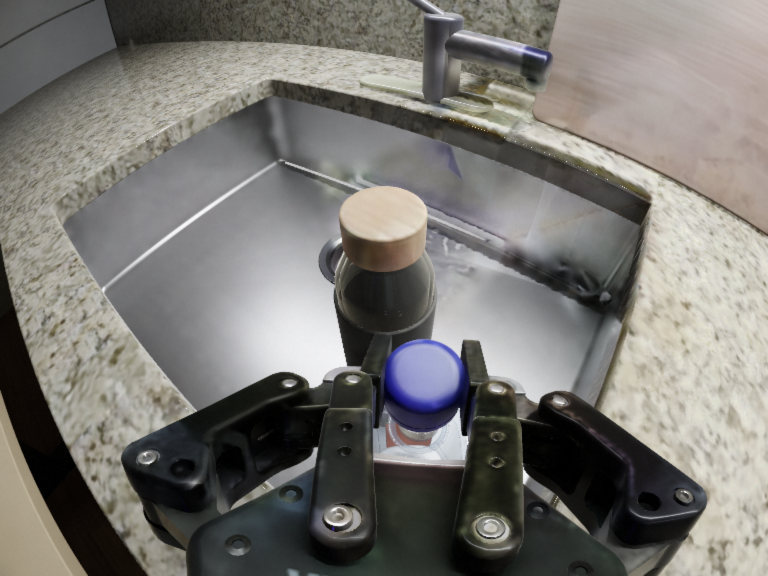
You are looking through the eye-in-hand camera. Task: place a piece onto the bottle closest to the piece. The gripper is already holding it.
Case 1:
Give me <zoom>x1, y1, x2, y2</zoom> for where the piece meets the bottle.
<zoom>330, 290, 510, 470</zoom>
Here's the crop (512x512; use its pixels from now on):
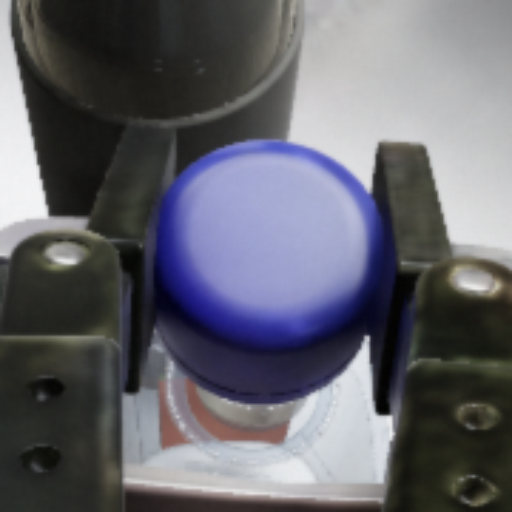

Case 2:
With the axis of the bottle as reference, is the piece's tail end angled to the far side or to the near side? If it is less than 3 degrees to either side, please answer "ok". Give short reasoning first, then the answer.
If it were straight, the piece would be seen about 25° from end-on
It's seen about 23° from end-on
Its tail end leans 25 - 23 = 2° to the near side, so its bottom points to the far side
So: ok

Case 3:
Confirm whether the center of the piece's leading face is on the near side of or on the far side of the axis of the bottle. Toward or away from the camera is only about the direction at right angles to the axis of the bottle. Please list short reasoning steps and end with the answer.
Bottom at (262, 302), bottle at (258, 346)
Gap along the axis ≈ 35.3 mm
Pushed straight on, it lands at (248, 386)
Its miss has a component of 40.6 px to the near side
Scale that way ≈ 5.36 px/mm
Offset = 40.6 / 5.36 = 7.6 mm
So: near side

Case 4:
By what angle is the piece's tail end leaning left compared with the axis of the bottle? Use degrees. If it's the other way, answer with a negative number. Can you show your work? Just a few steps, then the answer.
Bottom at (262, 302)
20 mm back along its center line: (268, 239)
If it were straight, that would be at (272, 237)
The difference has a component of 3.4 px left
At about 7.91 px/mm, that's 3.4 / 7.91 = 0.4 mm
Its tail end leans asin(0.4 / 20) = 1° that way, so its bottom points right
So: 1
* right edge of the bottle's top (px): (331, 357)
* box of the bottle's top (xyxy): [186, 281, 331, 414]
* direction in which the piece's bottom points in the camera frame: [0.05, 0.63, 0.77]
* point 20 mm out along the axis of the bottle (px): (266, 299)
